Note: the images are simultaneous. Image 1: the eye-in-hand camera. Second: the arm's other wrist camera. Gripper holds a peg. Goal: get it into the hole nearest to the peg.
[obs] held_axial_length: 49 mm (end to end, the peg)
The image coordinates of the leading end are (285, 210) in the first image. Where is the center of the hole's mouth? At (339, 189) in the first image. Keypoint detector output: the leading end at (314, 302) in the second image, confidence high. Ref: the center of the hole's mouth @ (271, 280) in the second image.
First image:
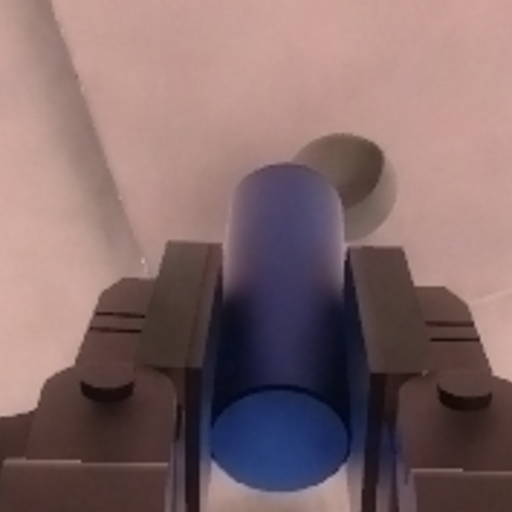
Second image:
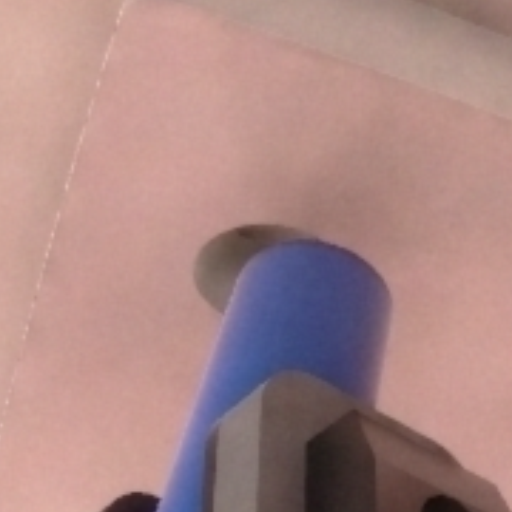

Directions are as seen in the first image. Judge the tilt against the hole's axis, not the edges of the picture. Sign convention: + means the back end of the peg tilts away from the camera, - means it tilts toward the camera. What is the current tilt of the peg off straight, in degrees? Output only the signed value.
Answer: +9
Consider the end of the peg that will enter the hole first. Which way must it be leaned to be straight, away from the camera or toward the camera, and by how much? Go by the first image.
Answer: Away from the camera, 9°
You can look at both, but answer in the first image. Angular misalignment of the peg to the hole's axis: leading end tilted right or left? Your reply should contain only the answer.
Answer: right
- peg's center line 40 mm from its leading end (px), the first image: (280, 389)
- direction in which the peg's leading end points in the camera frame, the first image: [0.03, -0.46, 0.89]
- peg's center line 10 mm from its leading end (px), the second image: (296, 368)
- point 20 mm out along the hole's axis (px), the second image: (252, 431)
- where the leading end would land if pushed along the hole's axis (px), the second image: (320, 238)
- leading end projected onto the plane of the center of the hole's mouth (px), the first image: (281, 190)
